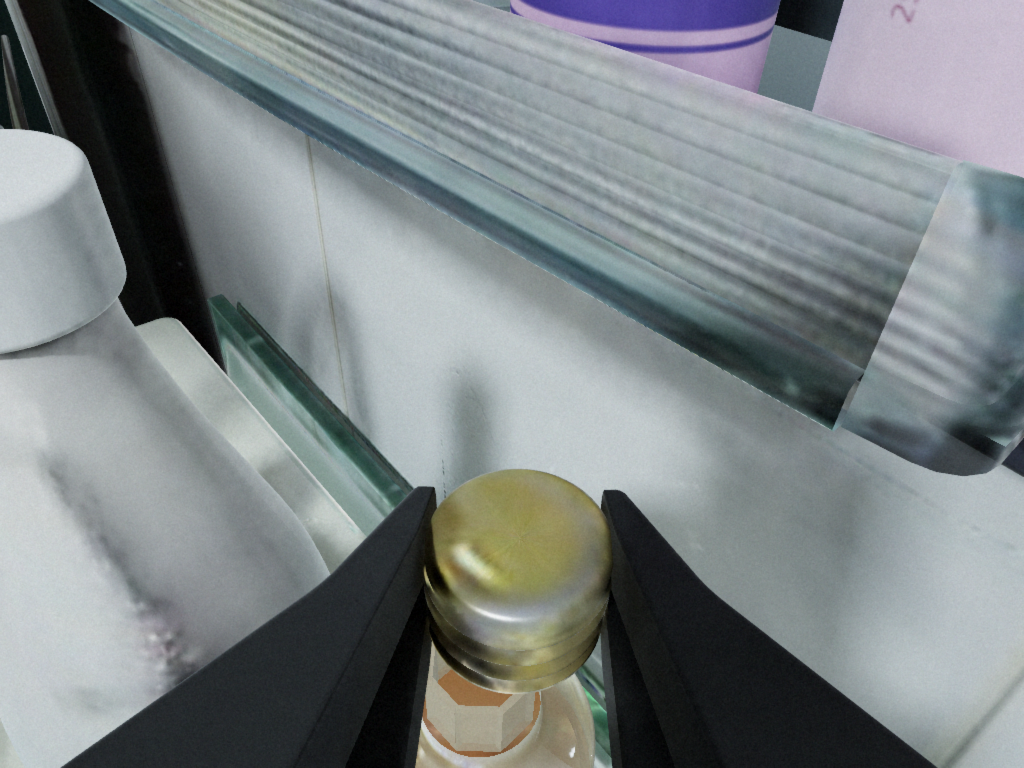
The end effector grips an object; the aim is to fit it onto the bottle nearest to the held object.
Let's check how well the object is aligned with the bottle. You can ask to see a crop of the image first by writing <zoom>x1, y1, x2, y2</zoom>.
<zoom>380, 408, 740, 768</zoom>
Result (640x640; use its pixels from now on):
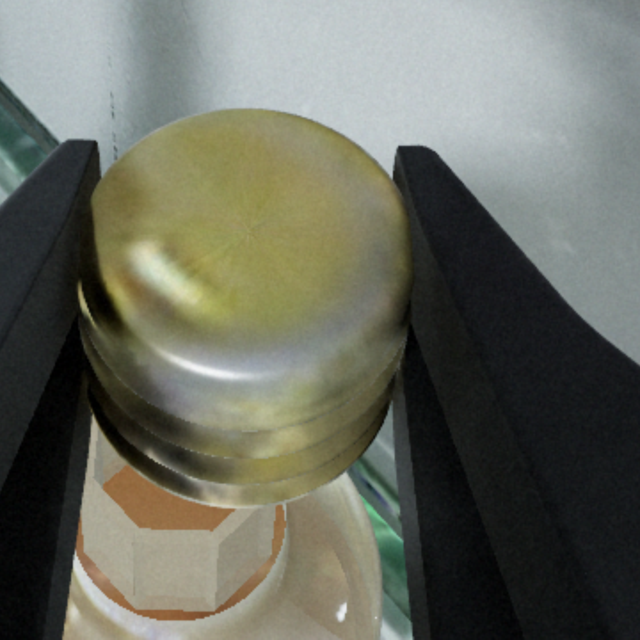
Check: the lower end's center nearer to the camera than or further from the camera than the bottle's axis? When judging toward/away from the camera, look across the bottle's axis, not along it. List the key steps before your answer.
Lower end at (239, 353), bottle at (179, 447)
Gap along the axis ≈ 26.7 mm
Pushed straight on, it lands at (229, 510)
Its miss has a component of 60.8 px nearer to the camera
Scale that way ≈ 9.6 px/mm
Offset = 60.8 / 9.6 = 6.3 mm
=> Nearer
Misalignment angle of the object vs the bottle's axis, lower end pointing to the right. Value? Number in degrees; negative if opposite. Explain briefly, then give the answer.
Lower end at (239, 353)
10 mm back along its center line: (242, 288)
If it were straight, that would be at (243, 281)
The difference has a component of 1.4 px to the left
At about 12.71 px/mm, that's 1.4 / 12.71 = 0.1 mm
Its top leans asin(0.1 / 10) = 1° that way, so its lower end points to the right
=> +1
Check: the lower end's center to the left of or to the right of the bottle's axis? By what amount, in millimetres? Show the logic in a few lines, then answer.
Lower end at (239, 353), bottle at (179, 447)
Gap along the axis ≈ 26.7 mm
Pushed straight on, it lands at (229, 510)
Its miss has a component of 52.1 px to the right
Scale that way ≈ 10.17 px/mm
Offset = 52.1 / 10.17 = 5.1 mm
=> Right, 5.1 mm
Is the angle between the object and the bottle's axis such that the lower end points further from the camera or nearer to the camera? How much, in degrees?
Further, 4 deg
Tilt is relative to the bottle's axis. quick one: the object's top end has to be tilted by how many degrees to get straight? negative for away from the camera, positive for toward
-4°
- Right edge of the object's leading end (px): (395, 357)
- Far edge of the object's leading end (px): (241, 222)
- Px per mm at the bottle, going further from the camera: 9.3
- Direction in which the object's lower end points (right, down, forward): [-0.02, 0.71, 0.70]
